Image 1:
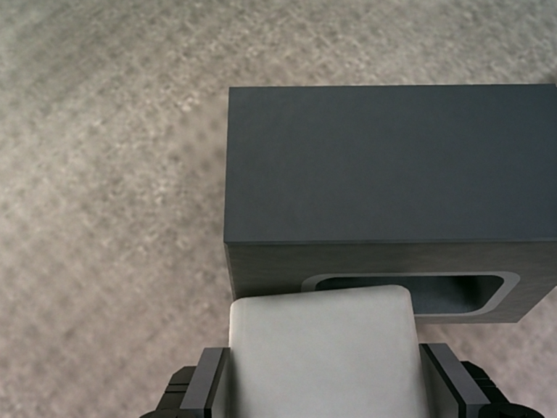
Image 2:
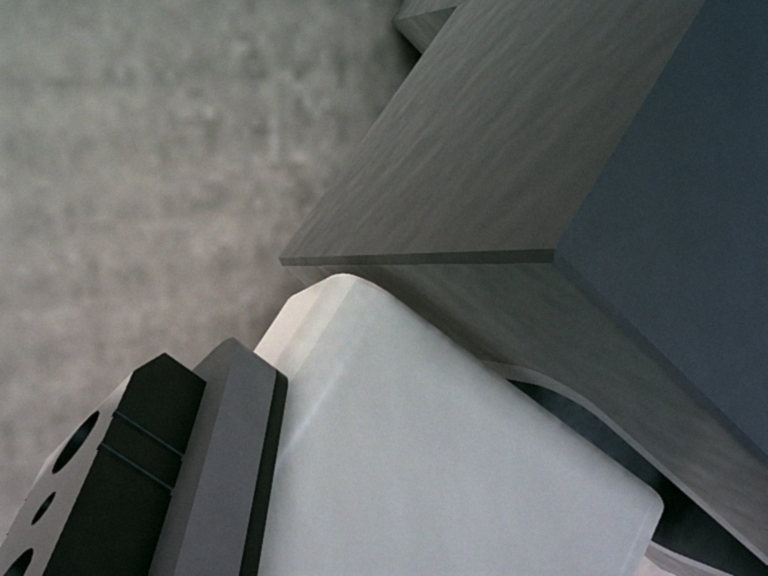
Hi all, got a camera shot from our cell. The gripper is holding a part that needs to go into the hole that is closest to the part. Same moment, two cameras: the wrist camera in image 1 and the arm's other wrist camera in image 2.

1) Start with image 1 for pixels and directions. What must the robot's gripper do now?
Swing the part's back end 5.0 degrees away from the camera, pivoting on its leading end. Twist it 9.8 degrees clockwise, as seen from its back end. Shift the part 23.6 mm right and 1.0 mm towards the camera. Then push it straight in.
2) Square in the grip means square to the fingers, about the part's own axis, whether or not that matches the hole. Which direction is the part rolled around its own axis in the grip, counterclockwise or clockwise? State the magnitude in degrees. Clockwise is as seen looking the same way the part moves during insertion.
counterclockwise, 7.6 degrees
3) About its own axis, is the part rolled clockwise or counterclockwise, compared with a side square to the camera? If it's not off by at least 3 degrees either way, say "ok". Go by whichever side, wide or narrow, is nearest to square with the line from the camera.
counterclockwise
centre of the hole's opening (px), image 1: (403, 296)
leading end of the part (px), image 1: (321, 311)
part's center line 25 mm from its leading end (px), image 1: (326, 399)
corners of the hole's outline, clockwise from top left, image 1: (316, 277), (511, 274), (477, 313), (311, 315)
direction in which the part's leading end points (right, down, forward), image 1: [-0.01, -0.81, 0.58]
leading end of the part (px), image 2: (471, 397)
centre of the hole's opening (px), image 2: (617, 482)
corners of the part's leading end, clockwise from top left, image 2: (281, 298), (352, 261), (686, 510), (554, 493)
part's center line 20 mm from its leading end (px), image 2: (392, 541)
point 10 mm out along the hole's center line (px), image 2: (581, 549)
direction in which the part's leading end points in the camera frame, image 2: [0.50, -0.80, 0.34]
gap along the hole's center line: 2.4 mm
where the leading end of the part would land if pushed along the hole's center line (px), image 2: (480, 381)
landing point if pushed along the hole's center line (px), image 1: (321, 304)
